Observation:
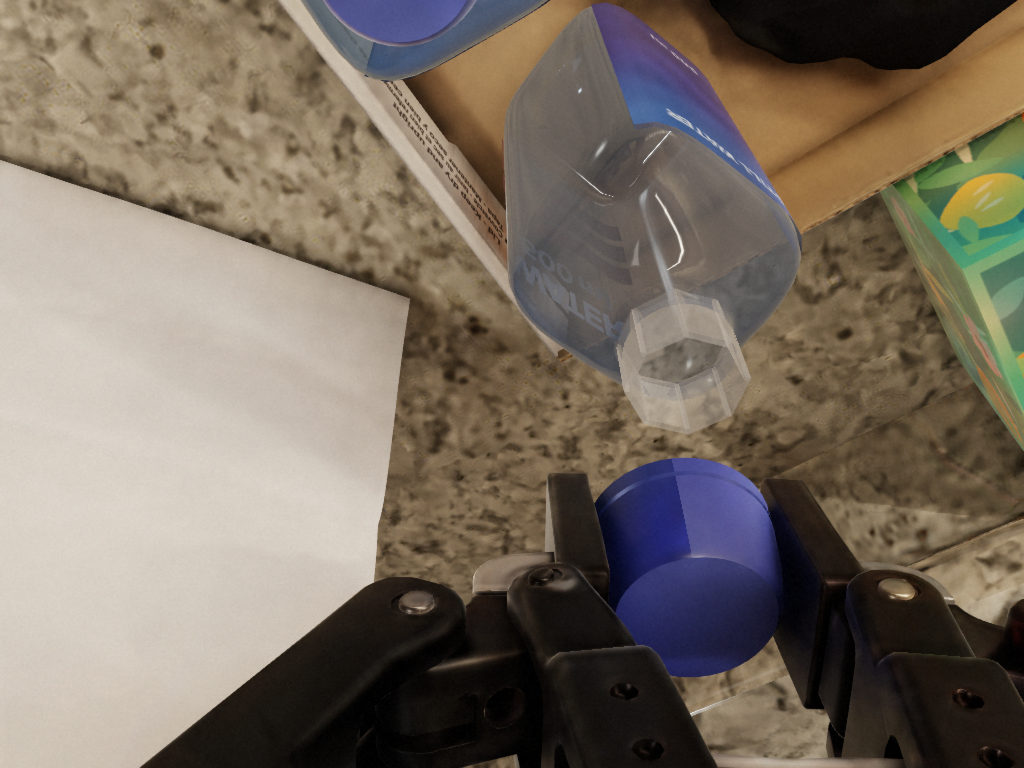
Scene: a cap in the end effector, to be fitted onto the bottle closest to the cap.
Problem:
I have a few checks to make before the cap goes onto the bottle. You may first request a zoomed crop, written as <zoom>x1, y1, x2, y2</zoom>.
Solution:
<zoom>300, 170, 850, 720</zoom>
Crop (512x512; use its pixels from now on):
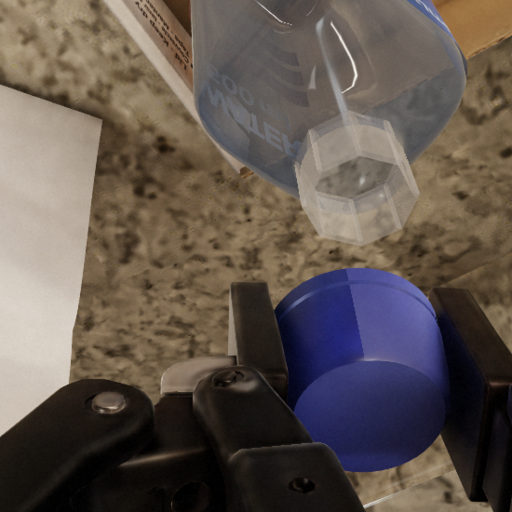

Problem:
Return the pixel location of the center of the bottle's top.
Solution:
(360, 199)

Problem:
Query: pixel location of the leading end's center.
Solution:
(350, 334)

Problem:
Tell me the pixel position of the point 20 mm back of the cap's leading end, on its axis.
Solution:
(367, 412)

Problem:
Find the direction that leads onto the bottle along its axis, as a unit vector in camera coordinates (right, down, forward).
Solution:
[0.00, -0.57, 0.82]

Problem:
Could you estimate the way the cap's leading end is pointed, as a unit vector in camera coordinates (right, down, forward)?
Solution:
[0.01, -0.51, 0.86]

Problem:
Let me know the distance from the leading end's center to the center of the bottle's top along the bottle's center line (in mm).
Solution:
42.1 mm

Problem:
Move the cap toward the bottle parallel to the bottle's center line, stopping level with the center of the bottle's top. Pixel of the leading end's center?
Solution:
(323, 203)

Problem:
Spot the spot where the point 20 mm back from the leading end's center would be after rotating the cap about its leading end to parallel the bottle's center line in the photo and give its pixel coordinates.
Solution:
(367, 418)

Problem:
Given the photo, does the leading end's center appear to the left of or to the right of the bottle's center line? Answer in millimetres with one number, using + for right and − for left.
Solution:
-8.1

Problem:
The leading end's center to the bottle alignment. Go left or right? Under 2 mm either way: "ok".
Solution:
right

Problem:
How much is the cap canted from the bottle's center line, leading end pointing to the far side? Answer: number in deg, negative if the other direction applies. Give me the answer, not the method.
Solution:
4
